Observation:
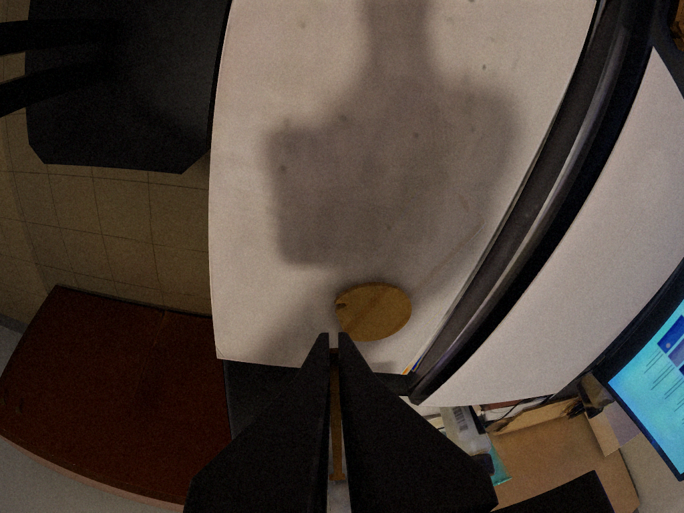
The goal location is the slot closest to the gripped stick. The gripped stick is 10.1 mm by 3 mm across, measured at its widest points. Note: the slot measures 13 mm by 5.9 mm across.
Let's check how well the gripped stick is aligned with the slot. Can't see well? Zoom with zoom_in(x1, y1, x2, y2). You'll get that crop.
zoom_in(290, 413, 390, 513)
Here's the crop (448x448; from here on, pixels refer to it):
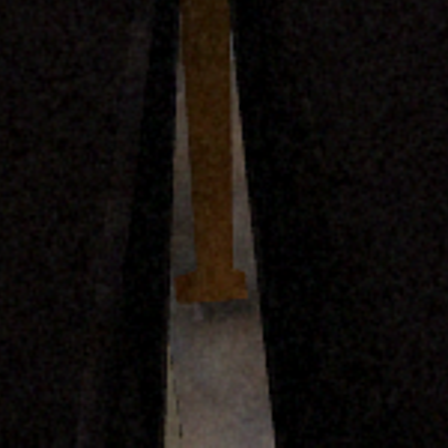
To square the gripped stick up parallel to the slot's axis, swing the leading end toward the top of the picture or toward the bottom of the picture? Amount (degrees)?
13 deg up
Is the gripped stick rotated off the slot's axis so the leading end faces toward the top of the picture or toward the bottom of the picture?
down
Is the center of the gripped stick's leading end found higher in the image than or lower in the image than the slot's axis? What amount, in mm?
0 mm
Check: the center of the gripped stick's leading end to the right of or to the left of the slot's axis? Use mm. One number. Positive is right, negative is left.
-4
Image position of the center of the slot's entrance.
(238, 295)
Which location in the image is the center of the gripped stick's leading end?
(211, 292)
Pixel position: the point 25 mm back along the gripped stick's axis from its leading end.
(207, 216)
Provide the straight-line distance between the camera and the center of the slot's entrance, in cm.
21.0 cm
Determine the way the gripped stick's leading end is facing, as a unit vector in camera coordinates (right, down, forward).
[0.01, 0.91, 0.41]
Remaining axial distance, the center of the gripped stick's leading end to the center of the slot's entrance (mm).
Unclear when looking along the axis: roughly 0 to 13 mm. A look from the side would settle it.
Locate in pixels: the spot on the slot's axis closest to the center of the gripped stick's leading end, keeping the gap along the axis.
(236, 291)
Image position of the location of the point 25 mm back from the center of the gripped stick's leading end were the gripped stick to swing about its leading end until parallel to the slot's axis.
(193, 257)
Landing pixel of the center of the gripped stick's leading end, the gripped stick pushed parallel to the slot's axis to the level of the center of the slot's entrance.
(213, 296)
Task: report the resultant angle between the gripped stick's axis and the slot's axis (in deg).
14
